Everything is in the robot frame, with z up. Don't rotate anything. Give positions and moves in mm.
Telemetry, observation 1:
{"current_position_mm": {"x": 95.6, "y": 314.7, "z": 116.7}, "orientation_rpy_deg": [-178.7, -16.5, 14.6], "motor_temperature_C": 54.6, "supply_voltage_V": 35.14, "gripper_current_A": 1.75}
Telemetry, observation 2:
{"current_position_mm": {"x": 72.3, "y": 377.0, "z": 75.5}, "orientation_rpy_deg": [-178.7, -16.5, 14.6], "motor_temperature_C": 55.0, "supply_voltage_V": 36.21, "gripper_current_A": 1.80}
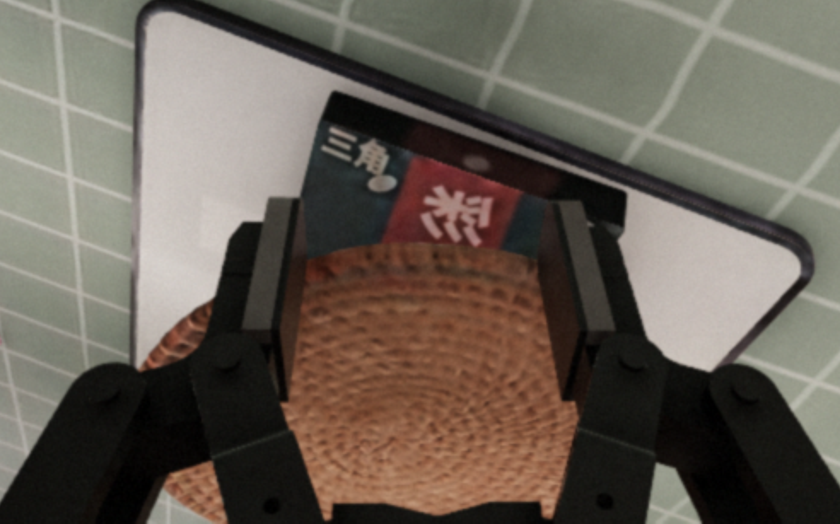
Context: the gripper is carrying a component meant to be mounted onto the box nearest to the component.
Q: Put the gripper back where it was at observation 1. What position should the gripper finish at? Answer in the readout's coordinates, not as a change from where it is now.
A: {"x": 95.6, "y": 314.7, "z": 116.7}
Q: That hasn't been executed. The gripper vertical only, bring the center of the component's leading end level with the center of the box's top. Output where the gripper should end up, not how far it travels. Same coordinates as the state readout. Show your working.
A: Now at {"x": 72.3, "y": 377.0, "z": 75.5}
Move by {"x": 0.0, "y": 0.0, "z": -51.7}
x: 72.3 + 0.0 = 72.3
y: 377.0 + 0.0 = 377.0
z: 75.5 - 51.7 = 23.8
Answer: {"x": 72.3, "y": 377.0, "z": 23.8}
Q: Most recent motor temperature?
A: 55.0 C
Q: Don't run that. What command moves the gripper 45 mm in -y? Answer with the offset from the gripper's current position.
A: {"x": 0.0, "y": -45.0, "z": 0.0}
